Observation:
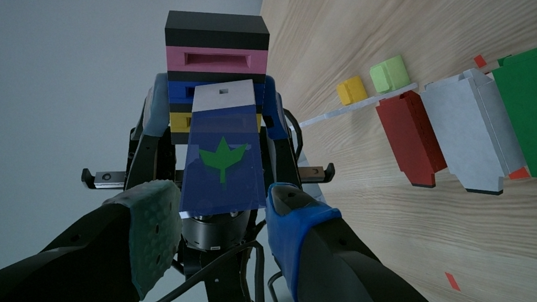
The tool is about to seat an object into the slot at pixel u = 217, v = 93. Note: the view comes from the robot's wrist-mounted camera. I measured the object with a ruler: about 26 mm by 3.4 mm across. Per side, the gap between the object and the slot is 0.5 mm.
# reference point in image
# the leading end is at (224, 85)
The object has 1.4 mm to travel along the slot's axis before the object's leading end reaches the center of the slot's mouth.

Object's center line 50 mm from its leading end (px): (223, 154)
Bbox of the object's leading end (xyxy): [195, 78, 253, 92]
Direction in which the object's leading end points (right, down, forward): [-0.09, -0.62, 0.78]
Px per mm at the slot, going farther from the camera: 2.0
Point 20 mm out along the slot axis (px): (218, 114)
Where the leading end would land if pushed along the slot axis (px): (224, 84)
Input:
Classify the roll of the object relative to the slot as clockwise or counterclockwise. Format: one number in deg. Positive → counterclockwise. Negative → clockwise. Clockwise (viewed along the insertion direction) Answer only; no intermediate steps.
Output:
11
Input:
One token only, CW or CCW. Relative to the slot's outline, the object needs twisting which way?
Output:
CW
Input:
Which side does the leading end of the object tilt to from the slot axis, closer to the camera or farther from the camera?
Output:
Closer
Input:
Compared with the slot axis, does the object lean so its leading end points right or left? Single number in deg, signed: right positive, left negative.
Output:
3
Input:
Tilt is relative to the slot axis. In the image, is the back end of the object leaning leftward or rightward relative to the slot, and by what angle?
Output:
Leftward, 3°
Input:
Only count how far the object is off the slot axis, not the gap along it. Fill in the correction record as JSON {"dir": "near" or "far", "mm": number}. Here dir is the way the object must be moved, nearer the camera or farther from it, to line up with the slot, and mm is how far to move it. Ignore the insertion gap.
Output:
{"dir": "far", "mm": 4.3}
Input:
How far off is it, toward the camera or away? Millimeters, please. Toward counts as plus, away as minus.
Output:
+4.3 mm
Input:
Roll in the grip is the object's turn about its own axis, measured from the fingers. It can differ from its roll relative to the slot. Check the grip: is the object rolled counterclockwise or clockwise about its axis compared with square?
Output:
Counterclockwise
